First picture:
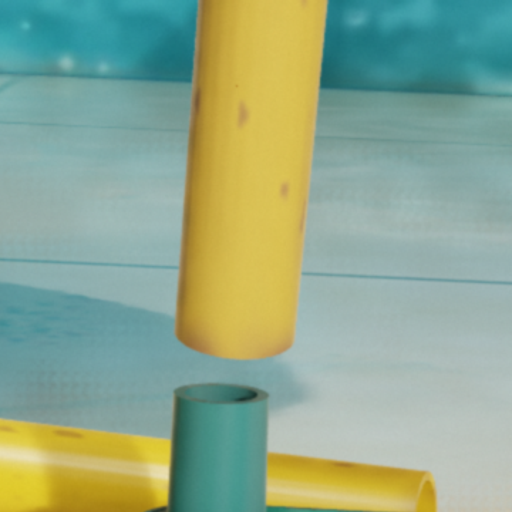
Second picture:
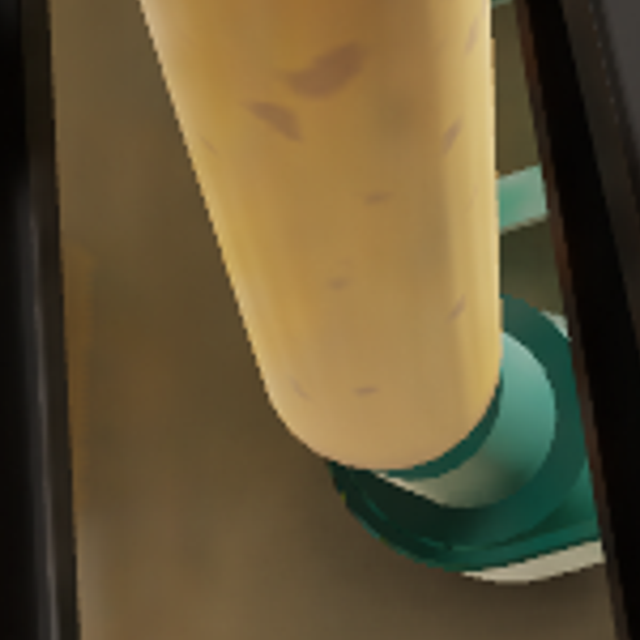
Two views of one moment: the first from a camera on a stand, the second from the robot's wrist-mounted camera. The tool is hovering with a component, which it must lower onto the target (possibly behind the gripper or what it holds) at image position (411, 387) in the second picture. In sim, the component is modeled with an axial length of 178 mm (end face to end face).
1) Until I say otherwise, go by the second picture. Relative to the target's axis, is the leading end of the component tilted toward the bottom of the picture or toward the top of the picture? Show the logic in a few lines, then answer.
Leading end at [380, 351]
50 mm back along its center line: [349, 174]
If it were straight, that would be at [207, 257]
The difference has a component of 77.9 px toward the top of the picture
At about 14.68 px/mm, that's 77.9 / 14.68 = 5.3 mm
Its tail end leans asin(5.3 / 50) = 6° that way, so its leading end points toward the bottom of the picture
So: Down

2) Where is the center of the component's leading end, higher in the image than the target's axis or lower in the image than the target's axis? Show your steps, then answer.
Leading end at [380, 351], target at [411, 387]
Gap along the axis ≈ 9.9 mm
Pushed straight on, it lands at [407, 366]
Its miss has a component of 21.6 px toward the top of the picture
Scale that way ≈ 11.93 px/mm
Offset = 21.6 / 11.93 = 1.8 mm
So: Higher

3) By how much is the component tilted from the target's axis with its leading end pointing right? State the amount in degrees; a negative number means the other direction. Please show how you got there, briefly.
Leading end at [380, 351]
50 mm back along its center line: [349, 174]
If it were straight, that would be at [207, 257]
The difference has a component of 138.3 px right
At about 14.36 px/mm, that's 138.3 / 14.36 = 9.6 mm
Its tail end leans asin(9.6 / 50) = 11° that way, so its leading end points left
So: -11

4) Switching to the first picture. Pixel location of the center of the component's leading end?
[234, 334]

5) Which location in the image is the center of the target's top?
[221, 393]

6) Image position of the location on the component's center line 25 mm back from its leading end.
[246, 188]

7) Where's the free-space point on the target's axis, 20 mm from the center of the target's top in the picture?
[225, 272]

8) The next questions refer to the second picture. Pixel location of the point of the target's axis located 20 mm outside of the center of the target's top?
[353, 358]

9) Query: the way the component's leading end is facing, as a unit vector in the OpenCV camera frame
[0.14, 0.37, 0.92]

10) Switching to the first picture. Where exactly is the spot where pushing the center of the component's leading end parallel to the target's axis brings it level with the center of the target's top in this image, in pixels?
[232, 394]
